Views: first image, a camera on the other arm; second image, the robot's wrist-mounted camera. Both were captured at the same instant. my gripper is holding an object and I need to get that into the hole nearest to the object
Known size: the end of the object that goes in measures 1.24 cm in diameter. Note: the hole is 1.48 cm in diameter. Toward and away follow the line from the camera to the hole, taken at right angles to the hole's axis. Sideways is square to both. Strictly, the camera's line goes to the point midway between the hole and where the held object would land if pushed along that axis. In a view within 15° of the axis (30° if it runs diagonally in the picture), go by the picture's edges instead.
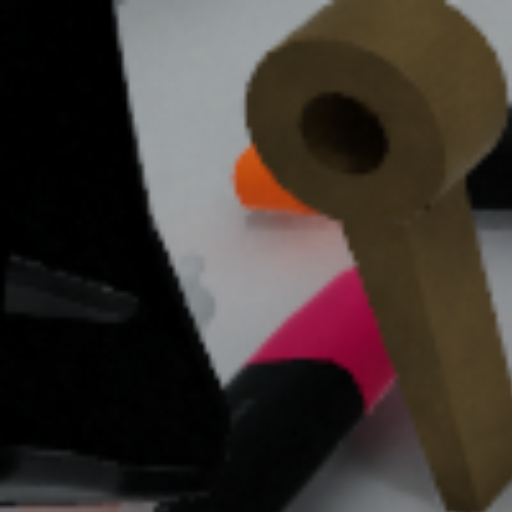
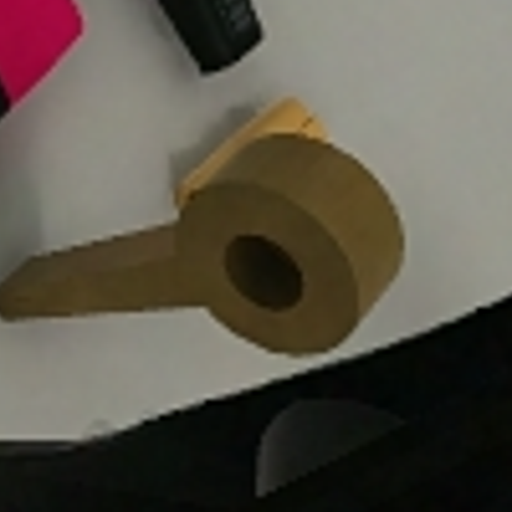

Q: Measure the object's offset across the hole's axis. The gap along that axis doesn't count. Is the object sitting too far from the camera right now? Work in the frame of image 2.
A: No
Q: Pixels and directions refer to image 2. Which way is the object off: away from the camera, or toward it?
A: toward
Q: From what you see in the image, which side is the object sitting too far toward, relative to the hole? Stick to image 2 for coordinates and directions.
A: The right
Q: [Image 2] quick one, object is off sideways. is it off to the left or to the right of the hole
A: to the right
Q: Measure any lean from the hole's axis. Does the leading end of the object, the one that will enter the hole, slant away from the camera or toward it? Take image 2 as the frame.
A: toward
